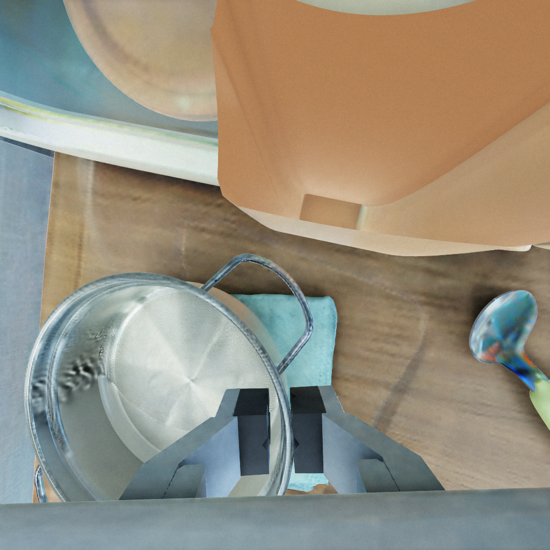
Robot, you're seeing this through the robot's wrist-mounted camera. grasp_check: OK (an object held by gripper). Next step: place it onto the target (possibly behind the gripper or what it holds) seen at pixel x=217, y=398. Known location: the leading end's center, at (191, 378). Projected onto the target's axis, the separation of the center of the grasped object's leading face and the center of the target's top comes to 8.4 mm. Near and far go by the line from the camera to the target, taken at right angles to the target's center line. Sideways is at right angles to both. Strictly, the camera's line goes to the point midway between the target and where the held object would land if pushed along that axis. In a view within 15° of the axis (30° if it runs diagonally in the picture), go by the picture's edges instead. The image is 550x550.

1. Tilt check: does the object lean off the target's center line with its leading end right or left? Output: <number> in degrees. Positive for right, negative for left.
7

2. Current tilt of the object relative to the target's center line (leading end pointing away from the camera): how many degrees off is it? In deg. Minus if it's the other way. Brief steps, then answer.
If it were straight, the object would be seen about 39° from end-on
It's seen about 39° from end-on
Its tail end leans 39 - 39 = 0°
So: 0

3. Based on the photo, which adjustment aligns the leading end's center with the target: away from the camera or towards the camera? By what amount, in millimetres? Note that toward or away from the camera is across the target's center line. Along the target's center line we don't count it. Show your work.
Leading end at (191, 378), target at (217, 398)
Gap along the axis ≈ 8.4 mm
Pushed straight on, it lands at (199, 369)
Its miss has a component of 15.6 px towards the camera
Scale that way ≈ 1.82 px/mm
Offset = 15.6 / 1.82 = 8.6 mm
So: 8.6 mm away
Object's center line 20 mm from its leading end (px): (163, 405)
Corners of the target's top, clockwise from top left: (102, 290), (334, 294), (327, 503), (123, 482)
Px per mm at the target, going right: 2.0
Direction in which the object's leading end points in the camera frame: [0.19, -0.06, 0.98]
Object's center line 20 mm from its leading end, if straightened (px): (168, 409)
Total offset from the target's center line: 17.4 mm
